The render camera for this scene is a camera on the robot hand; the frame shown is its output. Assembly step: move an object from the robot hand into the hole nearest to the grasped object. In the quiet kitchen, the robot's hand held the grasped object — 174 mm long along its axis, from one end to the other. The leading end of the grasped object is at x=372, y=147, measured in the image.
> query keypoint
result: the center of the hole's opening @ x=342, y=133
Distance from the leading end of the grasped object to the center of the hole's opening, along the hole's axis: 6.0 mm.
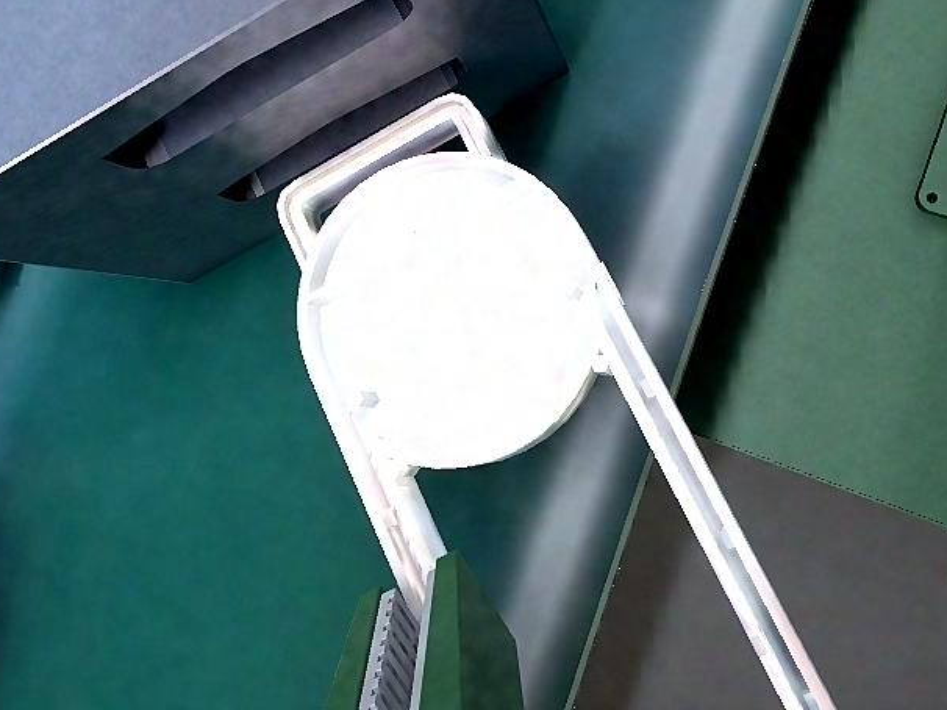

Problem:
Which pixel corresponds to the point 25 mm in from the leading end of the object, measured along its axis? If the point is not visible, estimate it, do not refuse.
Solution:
x=420, y=246

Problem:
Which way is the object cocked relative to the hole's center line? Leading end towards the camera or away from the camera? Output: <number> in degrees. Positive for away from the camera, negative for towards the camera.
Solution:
+5

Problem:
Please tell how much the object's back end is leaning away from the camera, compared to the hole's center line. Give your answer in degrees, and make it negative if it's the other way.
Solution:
-5

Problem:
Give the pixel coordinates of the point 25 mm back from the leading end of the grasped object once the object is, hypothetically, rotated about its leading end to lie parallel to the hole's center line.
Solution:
x=422, y=248

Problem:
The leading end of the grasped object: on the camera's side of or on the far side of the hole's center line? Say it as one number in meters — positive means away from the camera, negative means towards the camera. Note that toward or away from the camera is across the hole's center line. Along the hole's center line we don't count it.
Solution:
-0.0005

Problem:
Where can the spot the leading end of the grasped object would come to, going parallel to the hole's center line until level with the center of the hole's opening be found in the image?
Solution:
x=361, y=123

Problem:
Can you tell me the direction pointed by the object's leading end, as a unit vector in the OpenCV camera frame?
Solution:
[-0.42, -0.87, 0.27]

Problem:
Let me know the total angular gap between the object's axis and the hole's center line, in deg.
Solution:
5
